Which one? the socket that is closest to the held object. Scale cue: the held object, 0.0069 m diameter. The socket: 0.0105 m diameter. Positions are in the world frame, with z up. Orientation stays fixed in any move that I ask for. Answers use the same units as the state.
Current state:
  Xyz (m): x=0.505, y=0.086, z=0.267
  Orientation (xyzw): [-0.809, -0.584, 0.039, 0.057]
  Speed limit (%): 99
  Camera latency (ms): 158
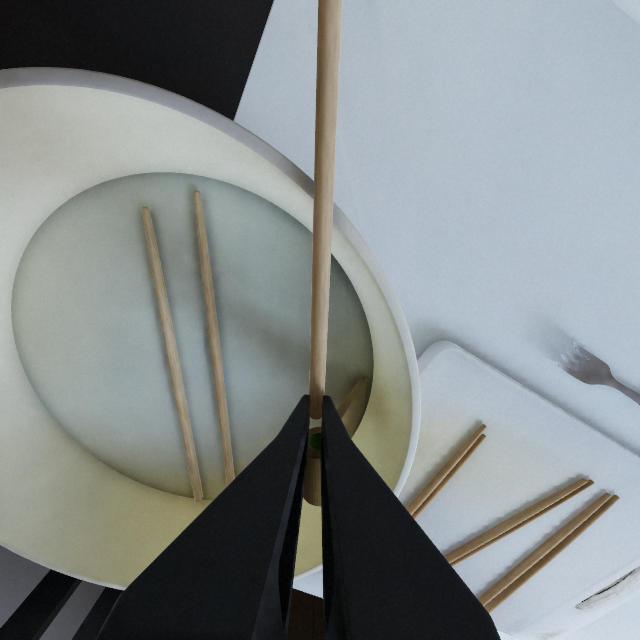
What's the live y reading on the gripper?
0.086
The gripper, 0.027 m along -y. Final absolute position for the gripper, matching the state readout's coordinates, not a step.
x=0.505, y=0.059, z=0.267
